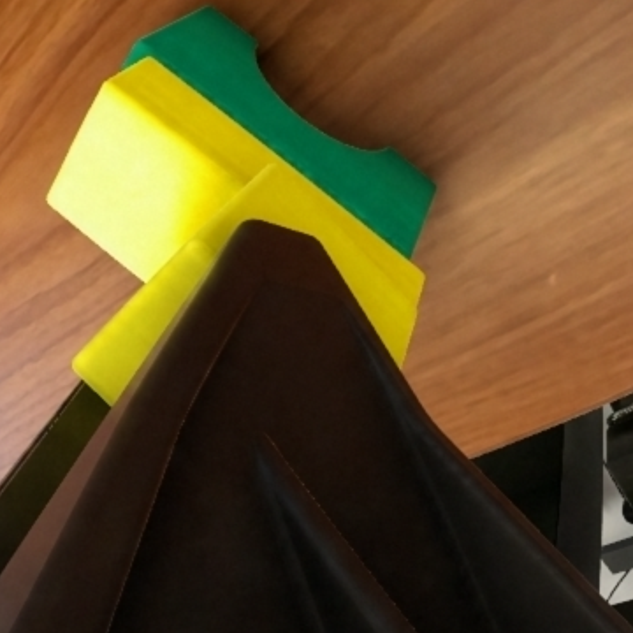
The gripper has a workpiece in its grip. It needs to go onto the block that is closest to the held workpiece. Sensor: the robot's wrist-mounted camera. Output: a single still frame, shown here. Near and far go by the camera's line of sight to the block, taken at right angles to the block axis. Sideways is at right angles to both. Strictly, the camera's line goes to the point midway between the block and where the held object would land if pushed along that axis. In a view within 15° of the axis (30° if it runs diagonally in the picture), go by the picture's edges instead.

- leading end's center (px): (284, 289)
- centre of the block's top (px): (212, 260)
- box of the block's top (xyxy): [41, 78, 414, 415]
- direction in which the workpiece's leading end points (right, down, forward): [0.32, -0.42, 0.85]
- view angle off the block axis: 41°
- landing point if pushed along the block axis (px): (292, 276)
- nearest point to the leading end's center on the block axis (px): (202, 271)

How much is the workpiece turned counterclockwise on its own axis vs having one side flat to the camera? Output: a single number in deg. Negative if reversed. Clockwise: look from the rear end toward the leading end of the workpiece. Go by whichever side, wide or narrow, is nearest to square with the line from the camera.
-15

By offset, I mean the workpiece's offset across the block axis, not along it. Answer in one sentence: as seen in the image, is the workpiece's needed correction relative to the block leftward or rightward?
Its needed correction is leftward.

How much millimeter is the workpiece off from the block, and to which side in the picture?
11.8 mm to the right

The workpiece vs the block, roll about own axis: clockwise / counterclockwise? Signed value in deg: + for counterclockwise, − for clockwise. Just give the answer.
-7

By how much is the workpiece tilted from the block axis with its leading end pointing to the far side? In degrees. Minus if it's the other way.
6
